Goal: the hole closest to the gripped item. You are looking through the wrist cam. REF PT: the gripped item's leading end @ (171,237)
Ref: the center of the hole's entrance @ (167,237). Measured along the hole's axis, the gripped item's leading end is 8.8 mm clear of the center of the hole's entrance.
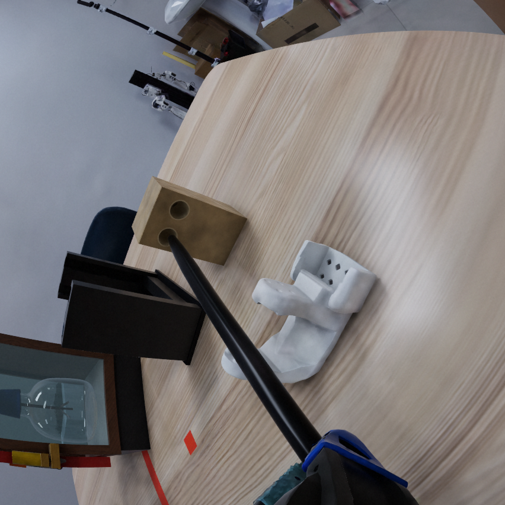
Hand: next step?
Move the gripped item 3.2 mm down in the image. Then guide it straight in.
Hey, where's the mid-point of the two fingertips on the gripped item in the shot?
(328,446)
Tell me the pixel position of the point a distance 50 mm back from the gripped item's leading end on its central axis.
(189,267)
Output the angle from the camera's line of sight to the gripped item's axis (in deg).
27.7°
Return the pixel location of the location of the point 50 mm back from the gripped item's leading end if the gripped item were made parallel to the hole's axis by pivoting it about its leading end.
(190,267)
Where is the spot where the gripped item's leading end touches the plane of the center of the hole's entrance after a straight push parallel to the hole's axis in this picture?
(168,233)
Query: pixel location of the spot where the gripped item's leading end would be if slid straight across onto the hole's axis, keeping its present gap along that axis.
(170,241)
